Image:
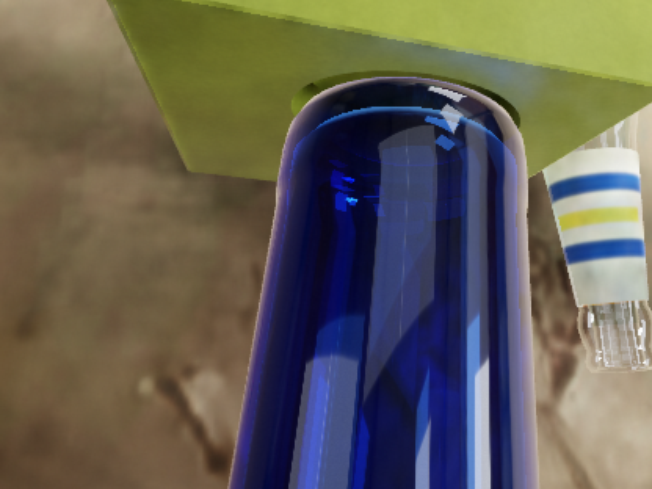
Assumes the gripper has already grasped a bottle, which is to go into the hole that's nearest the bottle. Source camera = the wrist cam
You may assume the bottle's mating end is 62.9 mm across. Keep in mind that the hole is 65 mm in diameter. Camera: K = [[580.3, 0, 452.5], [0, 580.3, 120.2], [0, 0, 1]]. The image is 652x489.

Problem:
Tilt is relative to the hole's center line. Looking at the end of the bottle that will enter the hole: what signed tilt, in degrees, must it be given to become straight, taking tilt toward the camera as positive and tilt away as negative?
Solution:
7°
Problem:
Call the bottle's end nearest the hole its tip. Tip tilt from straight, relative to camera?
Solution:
7° away from the camera.
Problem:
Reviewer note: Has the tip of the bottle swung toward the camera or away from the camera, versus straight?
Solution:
The tip has swung 7° away from the camera.
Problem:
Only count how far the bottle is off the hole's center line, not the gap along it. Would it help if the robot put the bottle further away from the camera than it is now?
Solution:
Yes
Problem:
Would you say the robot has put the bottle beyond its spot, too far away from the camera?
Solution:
No
